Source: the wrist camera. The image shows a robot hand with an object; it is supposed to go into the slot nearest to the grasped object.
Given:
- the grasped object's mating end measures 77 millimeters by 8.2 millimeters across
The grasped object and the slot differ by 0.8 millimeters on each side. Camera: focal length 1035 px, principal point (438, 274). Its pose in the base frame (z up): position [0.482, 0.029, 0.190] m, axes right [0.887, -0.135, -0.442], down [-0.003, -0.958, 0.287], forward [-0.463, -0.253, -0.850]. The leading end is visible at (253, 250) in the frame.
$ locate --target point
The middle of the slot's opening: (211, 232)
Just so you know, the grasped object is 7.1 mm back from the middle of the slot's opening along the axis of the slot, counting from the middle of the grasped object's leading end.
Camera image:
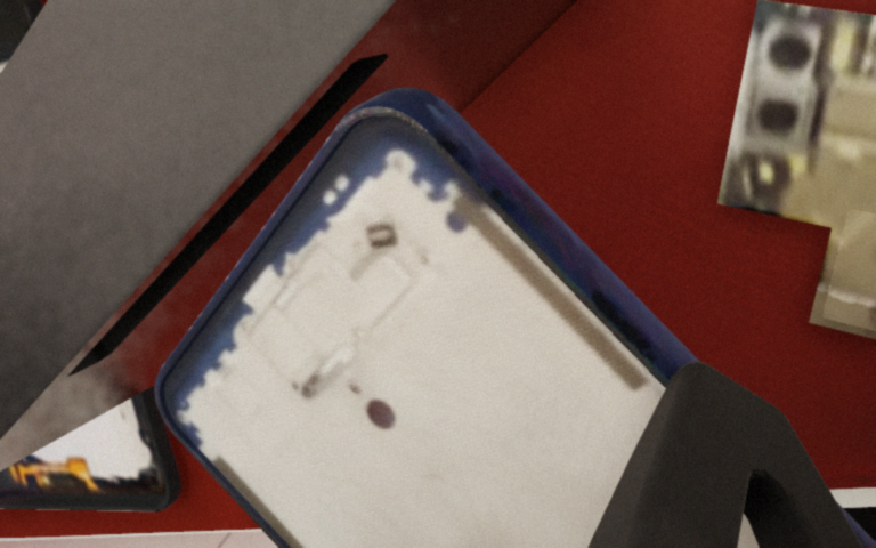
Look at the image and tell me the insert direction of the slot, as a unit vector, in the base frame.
[-0.58, 0.82, 0.00]

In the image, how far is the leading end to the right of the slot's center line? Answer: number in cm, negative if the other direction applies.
0.31

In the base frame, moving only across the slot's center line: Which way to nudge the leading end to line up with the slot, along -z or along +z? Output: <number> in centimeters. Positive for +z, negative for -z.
-0.30

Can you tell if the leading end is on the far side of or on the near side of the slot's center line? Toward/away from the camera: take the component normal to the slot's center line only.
near side

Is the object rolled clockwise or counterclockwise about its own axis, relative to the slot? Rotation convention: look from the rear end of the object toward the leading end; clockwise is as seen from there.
counterclockwise

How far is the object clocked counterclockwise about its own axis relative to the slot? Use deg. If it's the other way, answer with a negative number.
7

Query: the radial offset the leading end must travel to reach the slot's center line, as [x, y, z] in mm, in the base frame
[-5.4, -3.8, -3.0]

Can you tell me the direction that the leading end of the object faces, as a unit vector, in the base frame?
[-0.64, 0.77, 0.05]
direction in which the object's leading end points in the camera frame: [-0.69, -0.72, 0.05]
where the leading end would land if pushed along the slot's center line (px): (222, 211)
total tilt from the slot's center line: 5°
